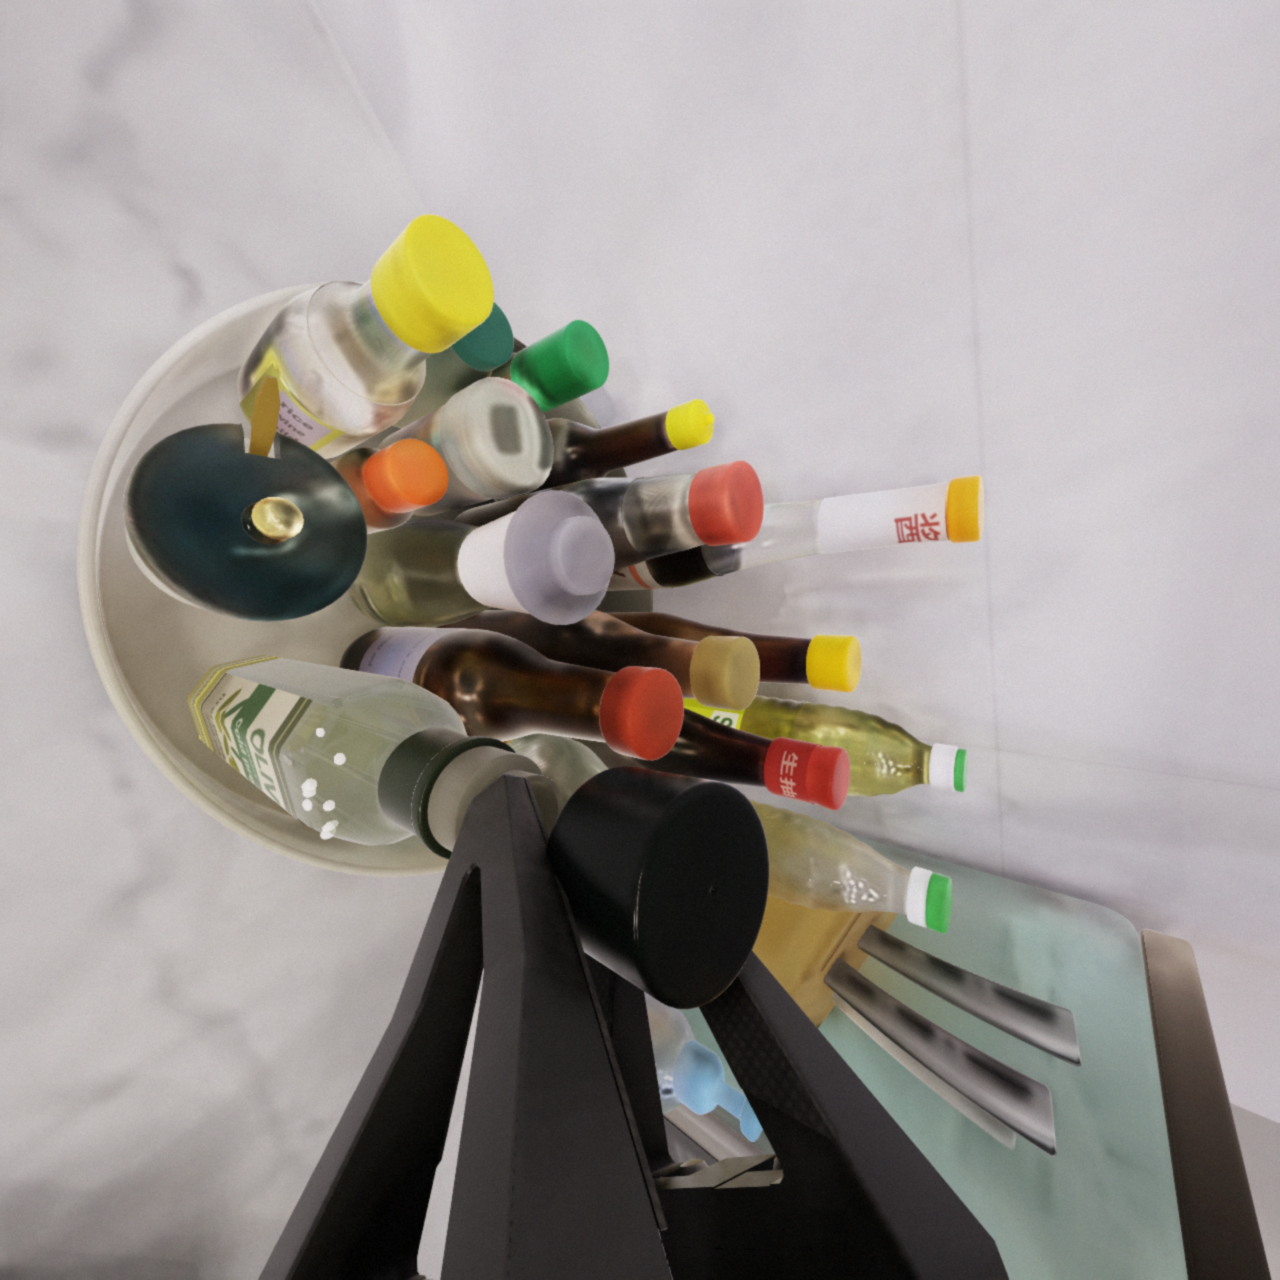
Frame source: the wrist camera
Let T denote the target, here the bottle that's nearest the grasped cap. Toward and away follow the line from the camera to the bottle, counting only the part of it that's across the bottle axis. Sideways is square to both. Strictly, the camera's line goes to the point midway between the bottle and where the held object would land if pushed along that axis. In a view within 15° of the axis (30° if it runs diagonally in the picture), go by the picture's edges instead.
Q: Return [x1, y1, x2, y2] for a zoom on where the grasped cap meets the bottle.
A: [390, 640, 780, 1030]
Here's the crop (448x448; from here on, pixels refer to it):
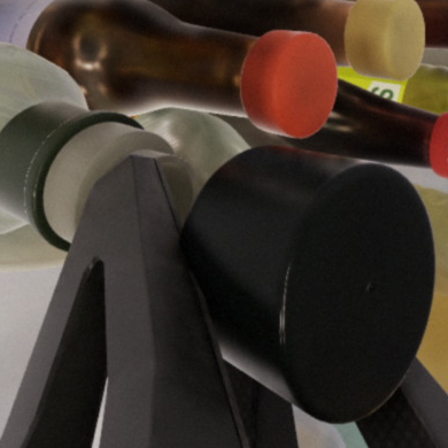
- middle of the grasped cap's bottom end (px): (259, 245)
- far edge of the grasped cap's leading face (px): (320, 271)
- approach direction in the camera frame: [-0.76, -0.03, 0.65]
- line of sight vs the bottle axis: 42°
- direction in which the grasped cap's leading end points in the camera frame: [-0.67, 0.08, 0.73]
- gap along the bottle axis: 26.2 mm
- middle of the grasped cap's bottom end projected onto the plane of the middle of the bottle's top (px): (155, 201)
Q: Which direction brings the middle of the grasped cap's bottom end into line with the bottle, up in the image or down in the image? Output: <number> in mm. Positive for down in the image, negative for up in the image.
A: 0.6
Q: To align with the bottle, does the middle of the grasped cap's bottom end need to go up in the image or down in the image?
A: down
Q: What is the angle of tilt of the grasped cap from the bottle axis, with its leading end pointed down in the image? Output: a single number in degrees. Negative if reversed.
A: 1
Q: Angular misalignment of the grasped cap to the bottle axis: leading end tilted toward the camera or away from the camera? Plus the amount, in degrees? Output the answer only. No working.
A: away, 9°
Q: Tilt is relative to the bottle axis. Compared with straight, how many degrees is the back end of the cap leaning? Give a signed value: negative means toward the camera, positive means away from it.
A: -9°
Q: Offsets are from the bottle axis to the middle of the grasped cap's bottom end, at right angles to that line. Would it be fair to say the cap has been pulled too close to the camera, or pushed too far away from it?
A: pulled
